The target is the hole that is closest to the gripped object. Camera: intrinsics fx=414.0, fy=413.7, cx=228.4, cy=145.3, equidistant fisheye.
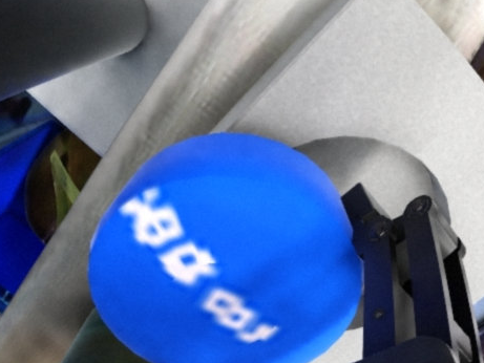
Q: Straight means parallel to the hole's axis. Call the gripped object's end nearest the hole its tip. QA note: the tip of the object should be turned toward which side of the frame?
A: Right
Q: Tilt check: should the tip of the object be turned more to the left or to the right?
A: right
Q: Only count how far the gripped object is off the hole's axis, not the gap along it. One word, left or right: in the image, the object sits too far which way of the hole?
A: left
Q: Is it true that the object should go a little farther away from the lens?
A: Yes
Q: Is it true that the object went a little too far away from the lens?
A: No
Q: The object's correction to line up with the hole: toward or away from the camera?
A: Away
